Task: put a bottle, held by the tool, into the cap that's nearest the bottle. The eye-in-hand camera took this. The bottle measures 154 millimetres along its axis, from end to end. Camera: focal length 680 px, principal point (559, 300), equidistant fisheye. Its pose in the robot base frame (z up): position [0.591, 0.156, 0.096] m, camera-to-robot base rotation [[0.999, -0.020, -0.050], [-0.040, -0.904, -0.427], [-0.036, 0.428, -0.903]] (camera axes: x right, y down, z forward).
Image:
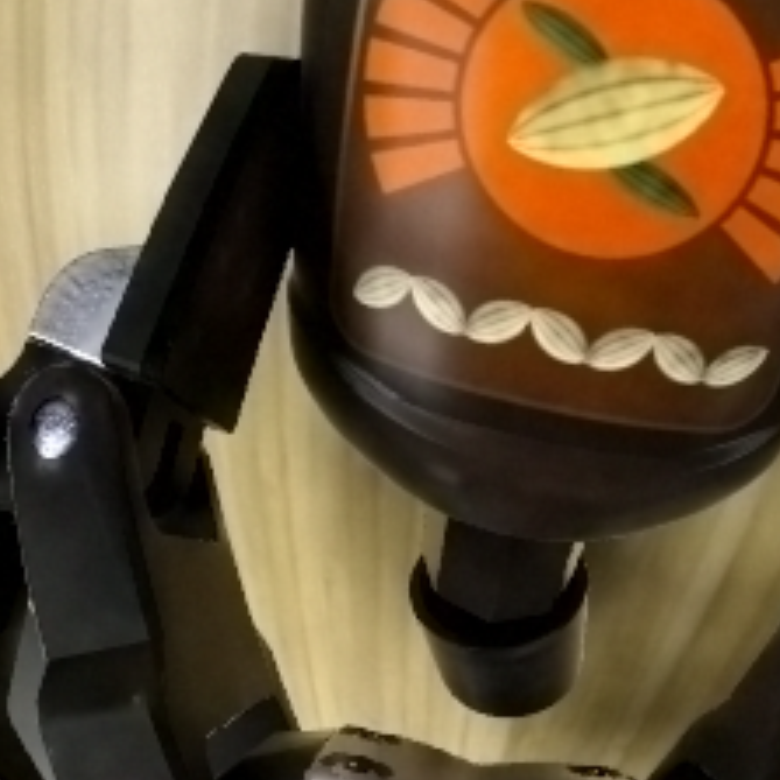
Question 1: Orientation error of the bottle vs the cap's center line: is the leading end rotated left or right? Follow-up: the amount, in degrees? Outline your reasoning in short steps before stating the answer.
Leading end at (497, 561)
50 mm back along its center line: (560, 308)
If it were straight, that would be at (462, 292)
The difference has a component of 93.3 px right
At about 7.81 px/mm, that's 93.3 / 7.81 = 11.9 mm
Its tail end leans asin(11.9 / 50) = 14° that way, so its leading end points left
Final answer: 14° left
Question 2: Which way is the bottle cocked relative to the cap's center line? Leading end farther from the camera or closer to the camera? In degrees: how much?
5° farther
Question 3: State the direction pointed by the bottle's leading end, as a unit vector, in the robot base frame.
[-0.25, -0.97, -0.04]
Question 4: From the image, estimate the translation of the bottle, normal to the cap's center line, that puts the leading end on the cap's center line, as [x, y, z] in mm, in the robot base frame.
[-0.4, 0.0, 0.0]
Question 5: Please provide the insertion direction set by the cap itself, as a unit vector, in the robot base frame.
[0.00, -1.00, 0.00]
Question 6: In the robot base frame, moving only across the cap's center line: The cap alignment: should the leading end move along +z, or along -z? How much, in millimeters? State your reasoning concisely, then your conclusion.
Move right ≈ -0.4 mm, along [0.98, 0.00, -0.21]
Move farther from the camera ≈ 0.0 mm, along [-0.21, 0.00, -0.98]
z: -0.4 × -0.21 + 0.0 × -0.98 = 0.1 mm
Final answer: 0.1 mm +z
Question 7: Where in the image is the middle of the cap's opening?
(497, 577)
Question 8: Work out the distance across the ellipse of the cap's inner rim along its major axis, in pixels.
157
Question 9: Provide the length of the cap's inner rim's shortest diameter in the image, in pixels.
115
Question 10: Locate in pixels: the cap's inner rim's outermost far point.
(489, 524)
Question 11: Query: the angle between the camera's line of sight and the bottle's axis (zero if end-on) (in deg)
40
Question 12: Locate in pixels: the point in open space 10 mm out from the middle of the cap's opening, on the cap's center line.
(491, 538)
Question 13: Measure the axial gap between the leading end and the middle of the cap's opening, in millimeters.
4.3
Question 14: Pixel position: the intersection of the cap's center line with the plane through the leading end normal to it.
(495, 561)
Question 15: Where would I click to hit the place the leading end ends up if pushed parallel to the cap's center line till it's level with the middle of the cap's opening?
(499, 577)
